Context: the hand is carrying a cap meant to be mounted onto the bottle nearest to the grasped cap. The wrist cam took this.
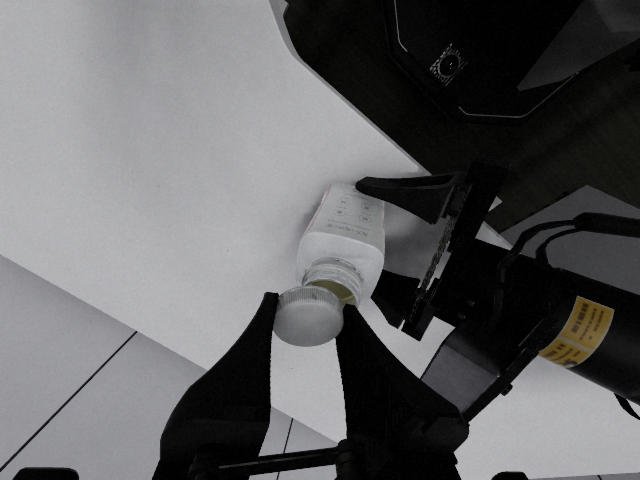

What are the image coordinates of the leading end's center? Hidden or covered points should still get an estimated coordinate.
(307, 310)

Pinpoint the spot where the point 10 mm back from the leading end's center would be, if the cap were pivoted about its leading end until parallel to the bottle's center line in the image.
(303, 324)

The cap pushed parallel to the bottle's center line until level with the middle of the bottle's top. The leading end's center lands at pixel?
(311, 299)

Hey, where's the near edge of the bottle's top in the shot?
(335, 280)

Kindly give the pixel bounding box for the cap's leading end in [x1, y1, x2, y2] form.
[273, 285, 341, 331]

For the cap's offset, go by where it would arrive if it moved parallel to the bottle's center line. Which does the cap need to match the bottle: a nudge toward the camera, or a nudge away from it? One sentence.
It needs a nudge toward the camera.

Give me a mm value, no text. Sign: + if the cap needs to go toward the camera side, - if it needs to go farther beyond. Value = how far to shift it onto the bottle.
2.9

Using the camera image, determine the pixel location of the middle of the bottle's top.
(329, 301)

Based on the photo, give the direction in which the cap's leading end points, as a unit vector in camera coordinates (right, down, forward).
[-0.06, -0.55, 0.83]
